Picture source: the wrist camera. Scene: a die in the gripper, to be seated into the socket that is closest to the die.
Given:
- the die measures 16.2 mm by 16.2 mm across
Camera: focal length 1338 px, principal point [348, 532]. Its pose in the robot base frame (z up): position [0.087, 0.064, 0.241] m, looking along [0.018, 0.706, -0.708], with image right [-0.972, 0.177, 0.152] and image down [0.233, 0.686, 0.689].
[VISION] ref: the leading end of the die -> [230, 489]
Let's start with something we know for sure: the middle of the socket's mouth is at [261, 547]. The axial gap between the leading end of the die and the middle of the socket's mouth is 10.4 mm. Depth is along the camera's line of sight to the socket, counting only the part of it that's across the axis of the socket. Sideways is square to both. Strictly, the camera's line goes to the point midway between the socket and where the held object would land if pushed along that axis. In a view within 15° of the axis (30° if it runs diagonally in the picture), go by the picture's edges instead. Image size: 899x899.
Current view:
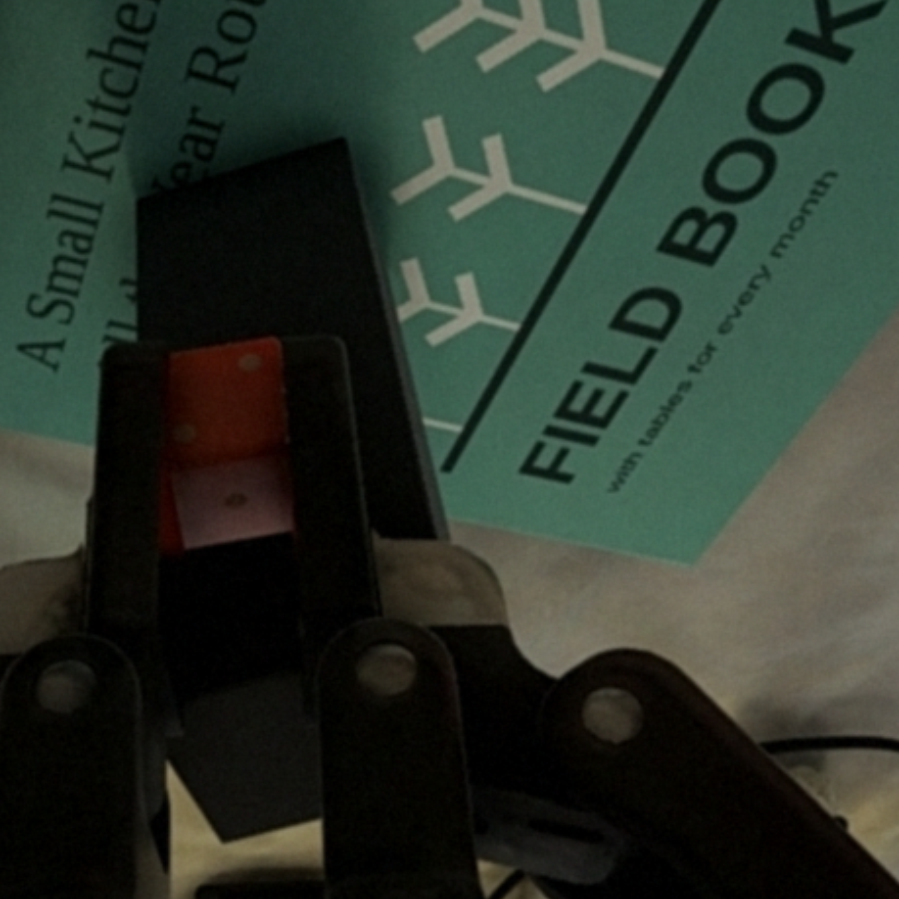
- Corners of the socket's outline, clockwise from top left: [186, 515], [327, 475], [343, 583], [190, 625]
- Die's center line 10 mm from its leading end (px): [222, 434]
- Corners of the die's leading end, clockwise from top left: [153, 449], [285, 426], [311, 532], [171, 557]
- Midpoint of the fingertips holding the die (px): [230, 398]
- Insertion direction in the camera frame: [0.27, 0.66, 0.70]
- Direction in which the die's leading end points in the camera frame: [0.01, 0.58, 0.81]
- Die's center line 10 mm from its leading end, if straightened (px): [201, 428]
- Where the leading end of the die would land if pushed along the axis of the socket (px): [258, 548]

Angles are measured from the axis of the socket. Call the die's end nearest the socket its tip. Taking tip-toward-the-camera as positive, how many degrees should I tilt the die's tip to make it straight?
12 degrees

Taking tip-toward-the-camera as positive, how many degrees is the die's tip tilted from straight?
-12 degrees

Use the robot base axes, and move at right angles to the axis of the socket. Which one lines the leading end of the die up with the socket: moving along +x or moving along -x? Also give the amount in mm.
0 mm

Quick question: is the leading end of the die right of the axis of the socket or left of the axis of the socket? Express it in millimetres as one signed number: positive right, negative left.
0

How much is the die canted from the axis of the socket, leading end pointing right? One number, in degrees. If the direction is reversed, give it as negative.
-11

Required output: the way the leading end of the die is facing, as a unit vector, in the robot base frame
[0.14, 0.98, -0.17]

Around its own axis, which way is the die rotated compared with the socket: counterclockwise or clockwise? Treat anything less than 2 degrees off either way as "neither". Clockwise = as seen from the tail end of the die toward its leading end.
Counterclockwise

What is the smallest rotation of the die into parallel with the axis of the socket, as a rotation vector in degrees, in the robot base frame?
[10, 1, 13]

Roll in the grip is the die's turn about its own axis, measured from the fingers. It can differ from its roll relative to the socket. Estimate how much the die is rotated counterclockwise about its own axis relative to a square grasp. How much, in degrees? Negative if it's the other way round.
8

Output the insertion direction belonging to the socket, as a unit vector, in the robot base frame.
[-0.09, 1.00, 0.00]

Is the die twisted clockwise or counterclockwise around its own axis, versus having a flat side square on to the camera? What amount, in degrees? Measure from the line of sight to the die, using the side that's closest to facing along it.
3 degrees counterclockwise
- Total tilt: 16 degrees
